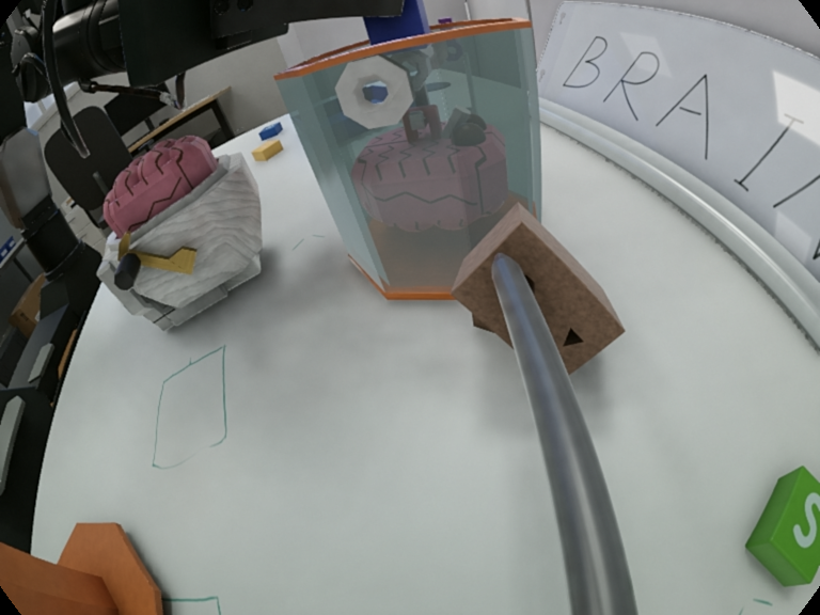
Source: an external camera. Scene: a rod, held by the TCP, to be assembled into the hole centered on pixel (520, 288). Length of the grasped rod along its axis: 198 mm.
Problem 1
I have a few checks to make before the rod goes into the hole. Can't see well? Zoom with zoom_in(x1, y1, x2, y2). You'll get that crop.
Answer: zoom_in(430, 190, 590, 350)
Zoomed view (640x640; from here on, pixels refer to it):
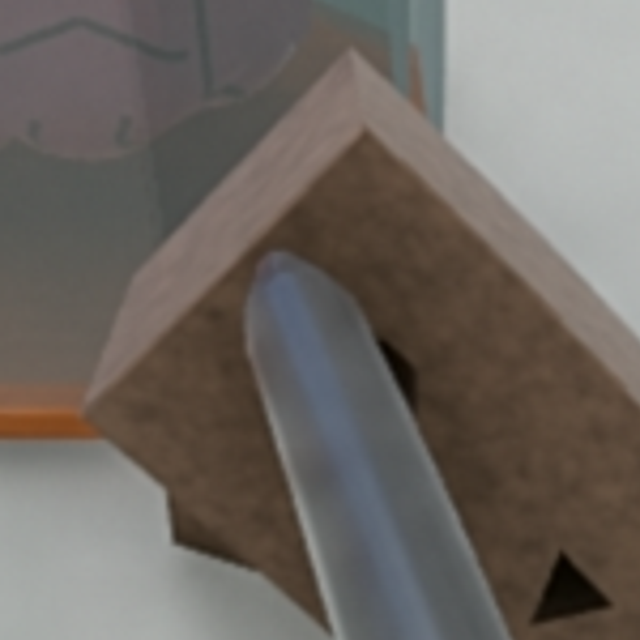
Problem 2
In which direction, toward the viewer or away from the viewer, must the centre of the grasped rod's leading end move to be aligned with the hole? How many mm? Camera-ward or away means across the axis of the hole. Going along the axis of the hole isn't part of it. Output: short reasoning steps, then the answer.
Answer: Leading end at (276, 266), hole at (362, 393)
Gap along the axis ≈ 0.6 mm
Pushed straight in, it lands at (276, 262)
Its miss has a component of 129.4 px toward the viewer
Scale that way ≈ 15.62 px/mm
Offset = 129.4 / 15.62 = 8.3 mm
Answer: Away, 8.3 mm
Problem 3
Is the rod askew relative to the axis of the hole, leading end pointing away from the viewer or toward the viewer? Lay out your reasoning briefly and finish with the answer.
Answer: Leading end at (276, 266)
20 mm back along its center line: (352, 455)
If it were straight, that would be at (263, 403)
The difference has a component of 55.8 px away from the viewer
At about 19.87 px/mm, that's 55.8 / 19.87 = 2.8 mm
Its tail end leans asin(2.8 / 20) = 8° that way, so its leading end points toward the viewer
Answer: Toward
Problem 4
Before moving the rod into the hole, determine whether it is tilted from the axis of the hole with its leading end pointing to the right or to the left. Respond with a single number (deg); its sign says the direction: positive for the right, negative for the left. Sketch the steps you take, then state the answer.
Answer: Leading end at (276, 266)
20 mm back along its center line: (352, 455)
If it were straight, that would be at (263, 403)
The difference has a component of 90.2 px to the right
At about 21.61 px/mm, that's 90.2 / 21.61 = 4.2 mm
Its tail end leans asin(4.2 / 20) = 12° that way, so its leading end points to the left
Answer: -12
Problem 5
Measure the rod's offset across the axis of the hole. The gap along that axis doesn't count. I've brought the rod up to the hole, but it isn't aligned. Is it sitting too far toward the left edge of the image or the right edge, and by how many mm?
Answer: The left edge, 5.2 mm
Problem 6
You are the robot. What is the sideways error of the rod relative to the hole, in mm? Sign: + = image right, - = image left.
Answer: -5.2 mm
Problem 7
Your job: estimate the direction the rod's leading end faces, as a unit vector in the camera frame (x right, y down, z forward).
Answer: [0.04, -0.56, 0.83]
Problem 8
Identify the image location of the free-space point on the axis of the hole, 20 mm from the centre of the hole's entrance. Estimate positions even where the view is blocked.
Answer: (369, 558)
